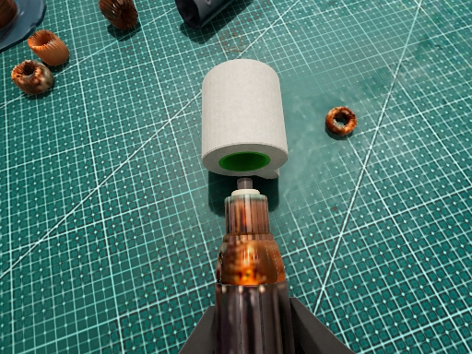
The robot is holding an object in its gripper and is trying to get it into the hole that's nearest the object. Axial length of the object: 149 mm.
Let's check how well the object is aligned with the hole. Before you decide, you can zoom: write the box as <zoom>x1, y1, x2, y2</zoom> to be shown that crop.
<zoom>80, 104, 330, 354</zoom>
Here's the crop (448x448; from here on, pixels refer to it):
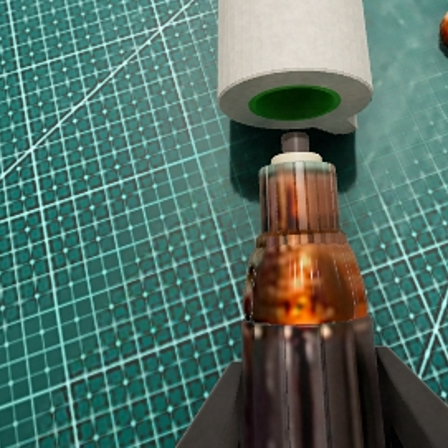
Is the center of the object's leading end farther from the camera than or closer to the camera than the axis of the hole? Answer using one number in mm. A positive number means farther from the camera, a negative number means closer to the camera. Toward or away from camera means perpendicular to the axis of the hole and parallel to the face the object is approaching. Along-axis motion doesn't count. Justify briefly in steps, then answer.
Leading end at (294, 135), hole at (295, 104)
Gap along the axis ≈ 7.2 mm
Pushed straight in, it lands at (293, 109)
Its miss has a component of 4.3 px farther from the camera
Scale that way ≈ 1.42 px/mm
Offset = 4.3 / 1.42 = 3.0 mm
=> +3.0
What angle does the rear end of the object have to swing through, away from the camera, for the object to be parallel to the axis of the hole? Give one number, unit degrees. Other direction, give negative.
-2
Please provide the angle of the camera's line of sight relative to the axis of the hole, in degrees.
68°
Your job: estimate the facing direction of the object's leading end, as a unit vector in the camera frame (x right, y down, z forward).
[-0.05, -0.96, 0.29]
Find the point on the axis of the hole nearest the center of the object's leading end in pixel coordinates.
(296, 131)
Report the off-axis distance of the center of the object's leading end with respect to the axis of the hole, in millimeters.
3.1 mm
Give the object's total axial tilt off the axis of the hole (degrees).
2°
